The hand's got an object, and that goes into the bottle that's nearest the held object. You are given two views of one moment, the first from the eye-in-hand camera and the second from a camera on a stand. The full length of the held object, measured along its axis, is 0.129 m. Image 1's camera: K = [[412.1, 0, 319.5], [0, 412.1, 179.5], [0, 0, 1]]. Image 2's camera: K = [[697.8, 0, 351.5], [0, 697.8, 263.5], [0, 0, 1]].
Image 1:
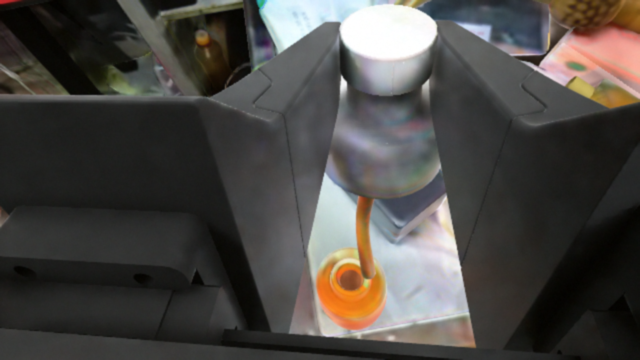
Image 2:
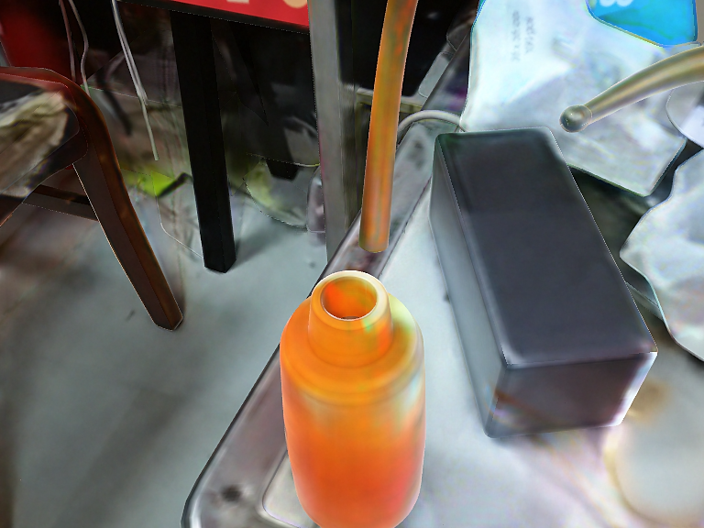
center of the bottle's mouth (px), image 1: (350, 276)
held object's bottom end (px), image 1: (368, 273)
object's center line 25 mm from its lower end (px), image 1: (369, 248)
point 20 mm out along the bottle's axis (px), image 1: (349, 269)
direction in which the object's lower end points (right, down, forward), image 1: [0.07, 0.61, 0.79]
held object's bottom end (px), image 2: (372, 247)
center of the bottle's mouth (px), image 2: (349, 297)
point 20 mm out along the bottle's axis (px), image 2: (346, 242)
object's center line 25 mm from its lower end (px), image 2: (389, 146)
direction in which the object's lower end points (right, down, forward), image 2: [-0.13, 0.83, 0.54]
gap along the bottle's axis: 25 mm
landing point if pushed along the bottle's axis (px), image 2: (373, 318)
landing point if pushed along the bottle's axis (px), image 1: (367, 281)
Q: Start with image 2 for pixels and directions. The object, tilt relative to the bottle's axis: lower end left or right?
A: left
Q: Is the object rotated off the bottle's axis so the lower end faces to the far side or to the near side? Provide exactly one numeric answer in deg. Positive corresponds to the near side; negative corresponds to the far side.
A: 12.6
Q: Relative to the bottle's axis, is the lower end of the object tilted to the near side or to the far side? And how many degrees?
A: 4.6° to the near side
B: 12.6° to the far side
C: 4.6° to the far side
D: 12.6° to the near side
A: D
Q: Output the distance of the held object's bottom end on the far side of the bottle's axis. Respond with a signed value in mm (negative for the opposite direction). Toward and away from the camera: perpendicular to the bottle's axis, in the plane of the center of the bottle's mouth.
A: -7
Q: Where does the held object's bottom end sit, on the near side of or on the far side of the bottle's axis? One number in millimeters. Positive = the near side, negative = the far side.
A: 7
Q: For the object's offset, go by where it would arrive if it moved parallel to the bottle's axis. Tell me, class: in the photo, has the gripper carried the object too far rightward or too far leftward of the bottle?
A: It has carried it too far rightward.
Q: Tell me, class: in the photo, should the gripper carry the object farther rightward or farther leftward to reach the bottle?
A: It should carry it farther leftward.
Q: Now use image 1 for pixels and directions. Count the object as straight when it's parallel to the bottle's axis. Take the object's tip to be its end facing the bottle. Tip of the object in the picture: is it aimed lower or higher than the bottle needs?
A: lower
